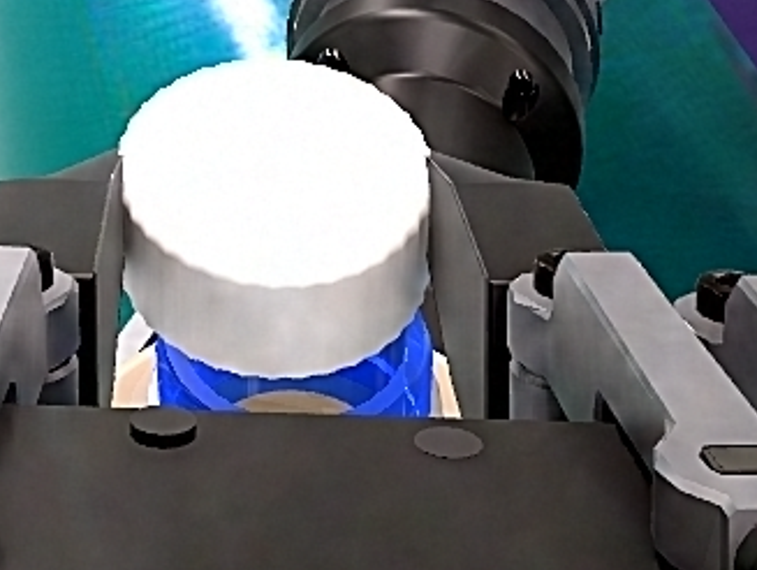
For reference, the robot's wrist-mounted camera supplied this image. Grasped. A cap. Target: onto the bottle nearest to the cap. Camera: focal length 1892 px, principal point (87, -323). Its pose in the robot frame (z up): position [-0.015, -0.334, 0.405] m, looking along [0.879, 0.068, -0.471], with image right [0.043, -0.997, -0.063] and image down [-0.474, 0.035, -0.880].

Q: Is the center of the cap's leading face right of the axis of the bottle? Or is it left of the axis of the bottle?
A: left
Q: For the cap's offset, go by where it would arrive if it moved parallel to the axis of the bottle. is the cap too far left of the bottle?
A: yes
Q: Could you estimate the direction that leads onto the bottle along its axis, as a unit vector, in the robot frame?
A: [0.00, 0.00, -1.00]
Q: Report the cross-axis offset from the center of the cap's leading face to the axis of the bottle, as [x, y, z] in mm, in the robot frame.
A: [-8.8, -1.9, 0.0]
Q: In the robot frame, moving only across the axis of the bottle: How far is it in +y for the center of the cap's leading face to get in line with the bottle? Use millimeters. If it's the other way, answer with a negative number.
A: -2
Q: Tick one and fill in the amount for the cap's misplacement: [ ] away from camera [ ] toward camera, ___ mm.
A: Away from camera, 9 mm
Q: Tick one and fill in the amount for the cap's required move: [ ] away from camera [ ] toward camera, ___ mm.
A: Toward camera, 9 mm
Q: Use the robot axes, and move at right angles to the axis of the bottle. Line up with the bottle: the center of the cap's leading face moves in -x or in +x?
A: -x
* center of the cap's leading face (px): (272, 254)
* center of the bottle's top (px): (293, 327)
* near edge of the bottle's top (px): (295, 435)
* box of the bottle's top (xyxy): [162, 231, 425, 435]
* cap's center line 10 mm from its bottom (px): (273, 192)
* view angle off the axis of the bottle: 43°
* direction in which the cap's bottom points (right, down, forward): [0.04, 0.87, 0.48]
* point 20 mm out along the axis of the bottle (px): (291, 196)
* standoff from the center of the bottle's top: 3 mm
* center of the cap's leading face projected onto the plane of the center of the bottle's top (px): (272, 270)
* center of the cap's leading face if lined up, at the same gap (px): (292, 311)
